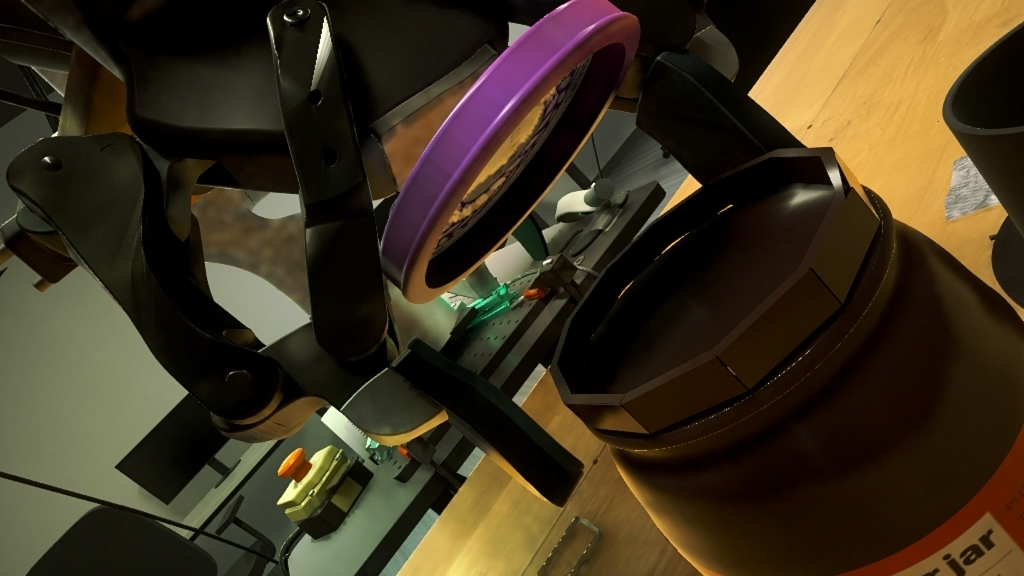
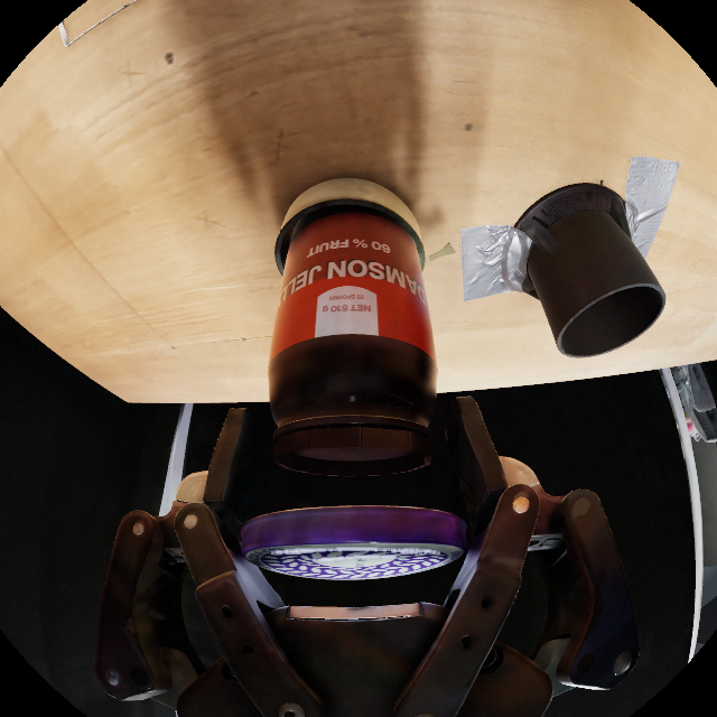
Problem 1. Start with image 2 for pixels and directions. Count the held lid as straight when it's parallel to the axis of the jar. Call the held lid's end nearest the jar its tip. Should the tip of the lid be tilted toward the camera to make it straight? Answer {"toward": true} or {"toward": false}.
{"toward": true}
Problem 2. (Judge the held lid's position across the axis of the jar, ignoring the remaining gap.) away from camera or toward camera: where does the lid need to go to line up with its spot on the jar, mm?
away from camera, 19 mm
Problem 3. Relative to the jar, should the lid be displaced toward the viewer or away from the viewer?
Away from the viewer
